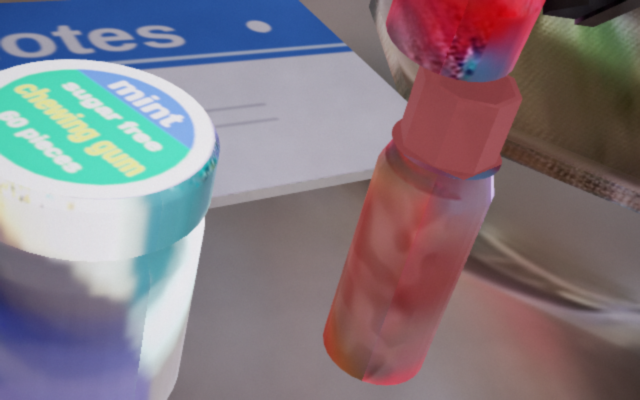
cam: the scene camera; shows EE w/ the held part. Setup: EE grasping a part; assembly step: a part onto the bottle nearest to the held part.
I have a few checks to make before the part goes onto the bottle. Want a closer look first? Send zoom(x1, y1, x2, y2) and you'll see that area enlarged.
zoom(300, 0, 550, 250)
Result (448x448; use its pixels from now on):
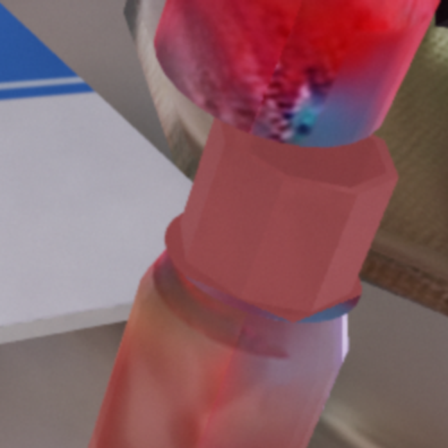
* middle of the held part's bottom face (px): (270, 73)
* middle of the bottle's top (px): (307, 142)
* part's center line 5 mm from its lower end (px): (284, 38)
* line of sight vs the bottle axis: 64.8°
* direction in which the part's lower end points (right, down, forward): [-0.23, 0.70, 0.68]
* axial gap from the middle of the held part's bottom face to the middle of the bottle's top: 8 mm
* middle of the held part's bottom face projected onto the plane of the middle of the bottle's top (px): (248, 135)
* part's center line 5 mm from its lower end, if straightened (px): (283, 35)
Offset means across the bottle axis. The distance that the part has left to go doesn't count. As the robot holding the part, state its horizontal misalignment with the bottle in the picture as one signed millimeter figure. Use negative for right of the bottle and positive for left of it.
+7 mm
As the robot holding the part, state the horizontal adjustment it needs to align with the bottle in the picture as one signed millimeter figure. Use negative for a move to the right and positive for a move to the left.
-7 mm
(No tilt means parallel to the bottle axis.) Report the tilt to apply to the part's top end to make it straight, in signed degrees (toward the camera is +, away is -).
-6.9°
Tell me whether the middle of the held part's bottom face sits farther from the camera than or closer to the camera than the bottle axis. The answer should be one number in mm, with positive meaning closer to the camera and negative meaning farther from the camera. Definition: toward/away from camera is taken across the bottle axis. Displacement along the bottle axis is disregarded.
+3
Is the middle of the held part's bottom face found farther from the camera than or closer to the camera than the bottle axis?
closer
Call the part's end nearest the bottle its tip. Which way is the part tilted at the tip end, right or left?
Left
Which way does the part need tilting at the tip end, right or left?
Right
